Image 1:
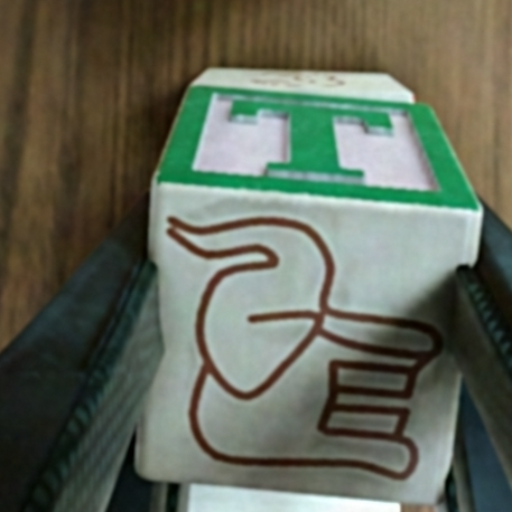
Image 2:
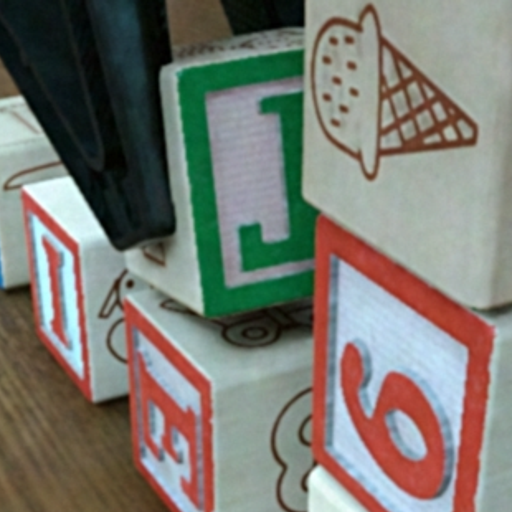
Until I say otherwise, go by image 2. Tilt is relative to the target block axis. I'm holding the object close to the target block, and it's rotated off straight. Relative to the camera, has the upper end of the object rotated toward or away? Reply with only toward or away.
away
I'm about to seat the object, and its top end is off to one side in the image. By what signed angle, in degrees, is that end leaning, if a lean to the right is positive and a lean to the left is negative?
-5°
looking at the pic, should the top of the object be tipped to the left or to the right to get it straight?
right
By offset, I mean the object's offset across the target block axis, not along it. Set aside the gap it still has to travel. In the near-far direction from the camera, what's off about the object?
It's too near the camera.
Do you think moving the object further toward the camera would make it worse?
Yes
